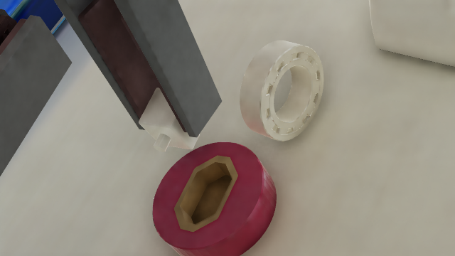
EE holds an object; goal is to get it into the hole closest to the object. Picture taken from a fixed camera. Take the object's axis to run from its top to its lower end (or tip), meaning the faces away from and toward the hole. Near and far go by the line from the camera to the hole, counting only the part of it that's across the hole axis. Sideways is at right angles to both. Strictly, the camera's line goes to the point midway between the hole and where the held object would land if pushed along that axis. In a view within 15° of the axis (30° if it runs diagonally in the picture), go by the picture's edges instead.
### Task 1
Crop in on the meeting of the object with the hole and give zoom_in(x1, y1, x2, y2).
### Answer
zoom_in(110, 50, 300, 240)
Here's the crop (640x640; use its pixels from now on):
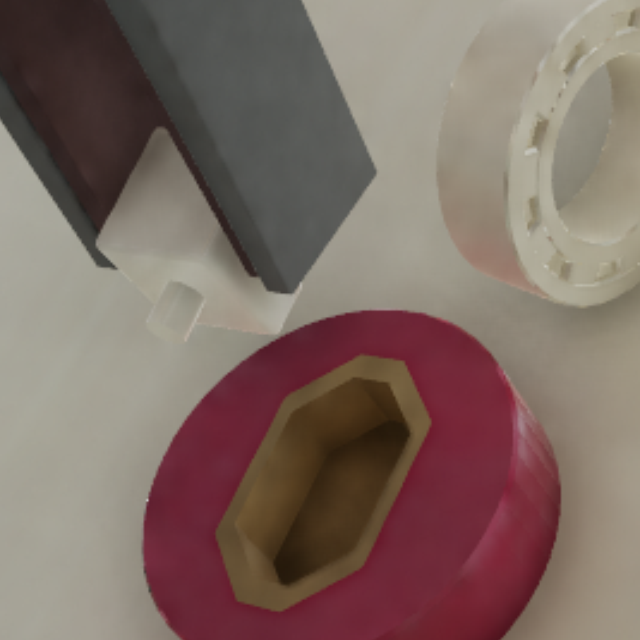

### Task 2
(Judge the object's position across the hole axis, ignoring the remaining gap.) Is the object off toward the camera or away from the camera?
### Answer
away from the camera

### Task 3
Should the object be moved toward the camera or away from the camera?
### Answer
toward the camera

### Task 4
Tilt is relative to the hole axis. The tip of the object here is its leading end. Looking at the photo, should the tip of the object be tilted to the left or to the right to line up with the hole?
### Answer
To the left.

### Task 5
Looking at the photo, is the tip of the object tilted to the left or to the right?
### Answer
To the right.

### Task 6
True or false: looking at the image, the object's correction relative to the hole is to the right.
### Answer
False

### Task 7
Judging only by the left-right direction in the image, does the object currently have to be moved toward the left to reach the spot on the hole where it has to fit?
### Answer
Yes

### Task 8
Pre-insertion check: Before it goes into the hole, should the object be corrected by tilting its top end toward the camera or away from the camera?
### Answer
Its top end should be tilted 2° away from the camera.

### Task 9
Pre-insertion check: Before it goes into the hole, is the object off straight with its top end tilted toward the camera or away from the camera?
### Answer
Its top end is tilted 2° toward the camera.

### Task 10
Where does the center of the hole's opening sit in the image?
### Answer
[322, 478]

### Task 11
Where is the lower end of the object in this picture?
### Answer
[252, 269]

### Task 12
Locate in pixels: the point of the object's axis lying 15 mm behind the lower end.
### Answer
[187, 200]

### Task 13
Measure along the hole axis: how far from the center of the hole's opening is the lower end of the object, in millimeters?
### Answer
26 mm

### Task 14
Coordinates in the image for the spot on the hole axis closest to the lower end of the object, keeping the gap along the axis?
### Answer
[223, 365]

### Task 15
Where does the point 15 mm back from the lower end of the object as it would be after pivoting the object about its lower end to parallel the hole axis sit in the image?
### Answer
[191, 193]

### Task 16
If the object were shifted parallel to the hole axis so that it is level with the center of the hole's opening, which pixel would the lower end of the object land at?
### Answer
[346, 386]
